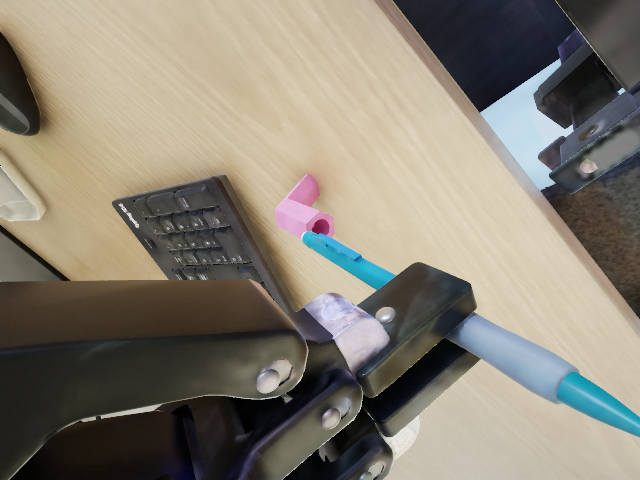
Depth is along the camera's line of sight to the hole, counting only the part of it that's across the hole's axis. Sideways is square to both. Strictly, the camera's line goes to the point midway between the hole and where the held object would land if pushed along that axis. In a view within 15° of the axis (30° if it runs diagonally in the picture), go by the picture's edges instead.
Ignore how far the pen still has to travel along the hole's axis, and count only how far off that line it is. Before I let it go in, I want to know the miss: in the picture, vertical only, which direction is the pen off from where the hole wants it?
Down
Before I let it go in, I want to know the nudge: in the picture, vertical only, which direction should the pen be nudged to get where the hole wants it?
Up
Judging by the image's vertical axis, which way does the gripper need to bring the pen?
Up
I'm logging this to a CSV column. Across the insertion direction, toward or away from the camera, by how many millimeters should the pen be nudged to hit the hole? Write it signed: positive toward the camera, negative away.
-7
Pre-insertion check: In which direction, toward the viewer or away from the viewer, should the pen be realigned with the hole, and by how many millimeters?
Away from the viewer, 7 mm
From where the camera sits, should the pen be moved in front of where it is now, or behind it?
behind
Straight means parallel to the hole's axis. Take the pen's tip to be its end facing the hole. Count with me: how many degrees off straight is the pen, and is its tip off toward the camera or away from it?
8 degrees, away from the camera.
